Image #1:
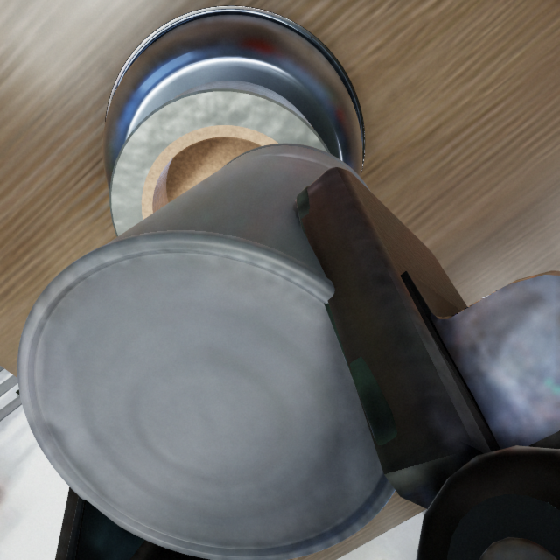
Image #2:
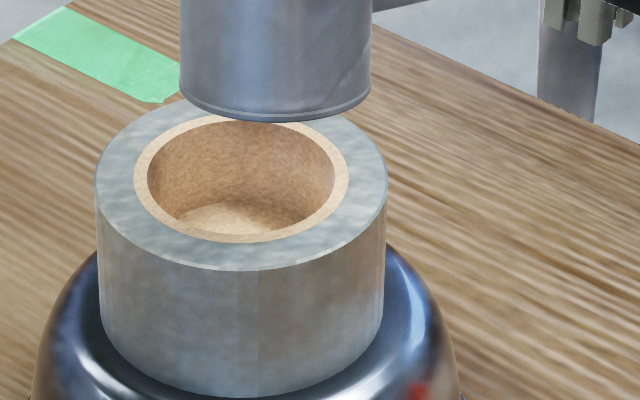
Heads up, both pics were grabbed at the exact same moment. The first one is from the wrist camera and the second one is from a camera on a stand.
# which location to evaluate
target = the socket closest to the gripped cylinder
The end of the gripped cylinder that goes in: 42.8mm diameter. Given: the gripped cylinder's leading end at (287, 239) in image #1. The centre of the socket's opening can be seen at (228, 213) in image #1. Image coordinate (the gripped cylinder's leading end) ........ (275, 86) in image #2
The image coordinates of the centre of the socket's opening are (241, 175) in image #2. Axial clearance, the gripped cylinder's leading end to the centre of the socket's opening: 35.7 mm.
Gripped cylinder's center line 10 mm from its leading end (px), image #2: (275, 44)
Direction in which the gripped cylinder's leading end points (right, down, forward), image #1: [0.16, -0.39, 0.91]
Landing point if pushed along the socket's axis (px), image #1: (279, 196)
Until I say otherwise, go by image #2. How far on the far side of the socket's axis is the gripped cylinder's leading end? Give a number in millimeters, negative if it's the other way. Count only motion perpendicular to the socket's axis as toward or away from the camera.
-14
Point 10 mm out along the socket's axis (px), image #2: (240, 141)
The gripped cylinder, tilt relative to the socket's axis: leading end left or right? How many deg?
0°
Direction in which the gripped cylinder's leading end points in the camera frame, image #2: [-0.01, 0.90, 0.43]
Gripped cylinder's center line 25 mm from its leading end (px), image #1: (267, 283)
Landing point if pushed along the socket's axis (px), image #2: (274, 212)
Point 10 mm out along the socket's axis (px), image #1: (226, 224)
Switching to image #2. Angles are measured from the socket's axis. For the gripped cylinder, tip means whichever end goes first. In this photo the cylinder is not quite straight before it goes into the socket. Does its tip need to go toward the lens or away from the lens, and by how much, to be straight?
Away from the lens, 12°
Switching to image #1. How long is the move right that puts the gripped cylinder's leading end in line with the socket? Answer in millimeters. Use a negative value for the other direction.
-15
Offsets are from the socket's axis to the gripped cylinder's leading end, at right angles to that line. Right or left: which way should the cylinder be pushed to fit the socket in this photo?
It should be pushed to the left.
